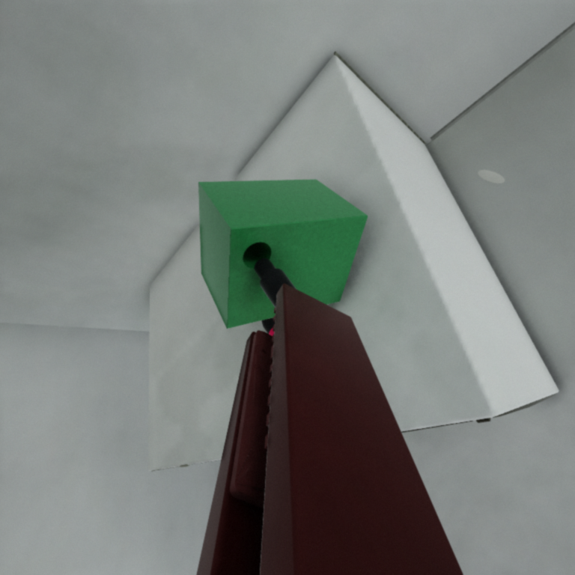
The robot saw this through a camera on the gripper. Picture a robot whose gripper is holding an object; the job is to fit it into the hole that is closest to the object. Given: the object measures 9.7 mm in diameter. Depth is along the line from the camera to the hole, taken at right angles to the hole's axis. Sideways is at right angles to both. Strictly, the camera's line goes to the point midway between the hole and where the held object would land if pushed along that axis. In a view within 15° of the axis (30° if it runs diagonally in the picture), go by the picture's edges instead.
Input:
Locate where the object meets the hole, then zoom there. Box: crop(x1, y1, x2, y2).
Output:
crop(200, 220, 300, 320)
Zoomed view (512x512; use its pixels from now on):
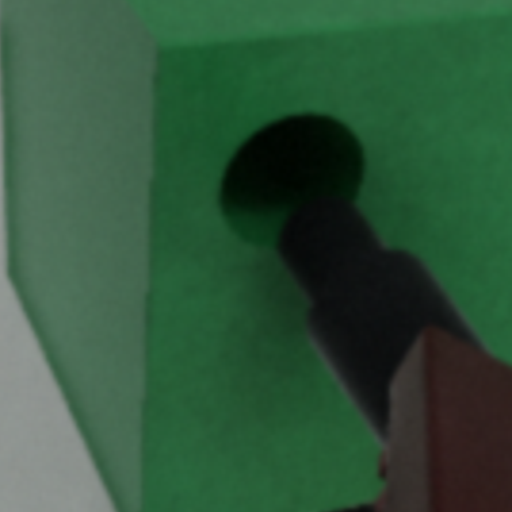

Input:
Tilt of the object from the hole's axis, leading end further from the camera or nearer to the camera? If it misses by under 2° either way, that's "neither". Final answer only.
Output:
neither

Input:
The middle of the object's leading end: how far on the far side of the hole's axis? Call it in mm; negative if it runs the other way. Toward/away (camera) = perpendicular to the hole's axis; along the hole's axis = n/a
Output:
3.9

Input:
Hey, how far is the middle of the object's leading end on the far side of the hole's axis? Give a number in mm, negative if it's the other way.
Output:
3.9
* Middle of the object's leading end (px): (320, 236)
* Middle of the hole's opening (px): (293, 182)
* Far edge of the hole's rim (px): (327, 230)
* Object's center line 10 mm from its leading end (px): (377, 316)
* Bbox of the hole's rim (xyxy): [219, 113, 365, 249]
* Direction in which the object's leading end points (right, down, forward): [-0.44, -0.59, 0.67]
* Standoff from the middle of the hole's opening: 2.1 mm
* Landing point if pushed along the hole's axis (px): (309, 221)
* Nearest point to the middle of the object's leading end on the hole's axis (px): (304, 198)
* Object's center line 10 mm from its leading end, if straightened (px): (378, 316)
